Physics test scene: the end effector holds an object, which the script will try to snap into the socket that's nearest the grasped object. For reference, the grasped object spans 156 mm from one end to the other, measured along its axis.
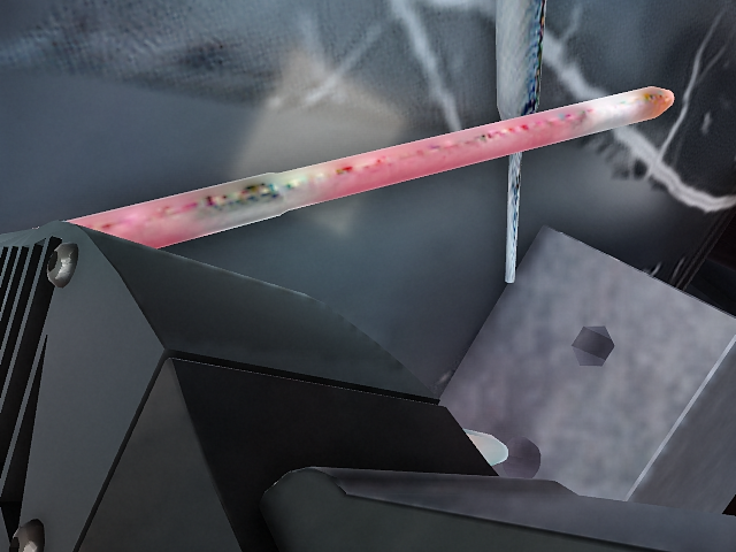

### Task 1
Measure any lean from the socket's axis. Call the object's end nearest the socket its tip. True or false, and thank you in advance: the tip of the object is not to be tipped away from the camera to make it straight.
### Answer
False
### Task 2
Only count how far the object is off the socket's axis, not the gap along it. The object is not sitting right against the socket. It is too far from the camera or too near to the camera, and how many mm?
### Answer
Too far from the camera, by 2.4 mm.
